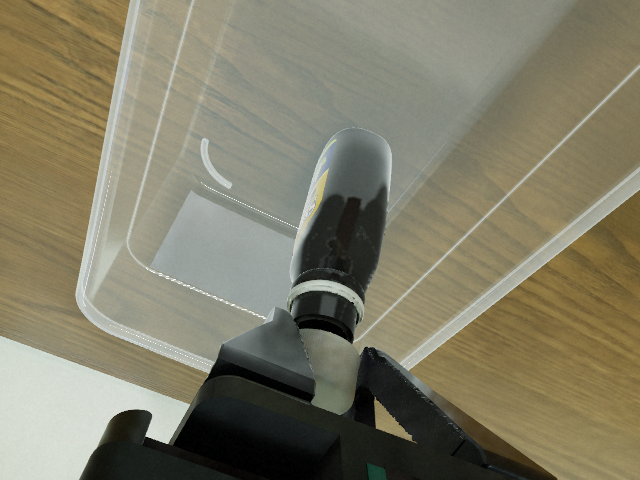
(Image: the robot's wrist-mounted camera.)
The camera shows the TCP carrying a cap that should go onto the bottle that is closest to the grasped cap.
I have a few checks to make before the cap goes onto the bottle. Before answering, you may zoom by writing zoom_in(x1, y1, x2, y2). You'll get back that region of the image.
zoom_in(250, 260, 400, 410)
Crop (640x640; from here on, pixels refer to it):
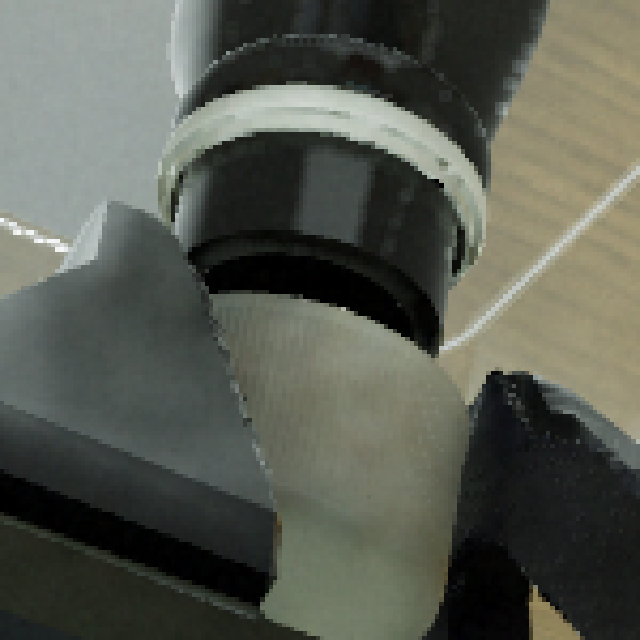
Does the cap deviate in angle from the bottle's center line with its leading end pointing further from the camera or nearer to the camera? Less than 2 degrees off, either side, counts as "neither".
neither
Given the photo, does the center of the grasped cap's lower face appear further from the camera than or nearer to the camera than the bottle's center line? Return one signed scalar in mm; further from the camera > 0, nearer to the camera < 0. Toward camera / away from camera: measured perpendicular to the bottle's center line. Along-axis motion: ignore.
-2.9
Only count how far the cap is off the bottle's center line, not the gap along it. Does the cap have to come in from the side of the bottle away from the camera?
No
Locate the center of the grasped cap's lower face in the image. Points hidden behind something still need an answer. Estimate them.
[285, 404]
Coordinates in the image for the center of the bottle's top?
[298, 326]
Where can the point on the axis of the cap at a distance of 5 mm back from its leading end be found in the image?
[274, 458]
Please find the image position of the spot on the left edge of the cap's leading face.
[104, 367]
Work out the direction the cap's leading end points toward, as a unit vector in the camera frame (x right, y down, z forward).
[0.16, -0.68, 0.72]
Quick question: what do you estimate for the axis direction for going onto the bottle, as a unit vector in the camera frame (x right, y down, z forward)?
[0.15, -0.68, 0.71]
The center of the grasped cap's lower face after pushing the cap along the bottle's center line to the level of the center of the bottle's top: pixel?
[303, 306]
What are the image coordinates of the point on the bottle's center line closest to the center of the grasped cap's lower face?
[280, 424]
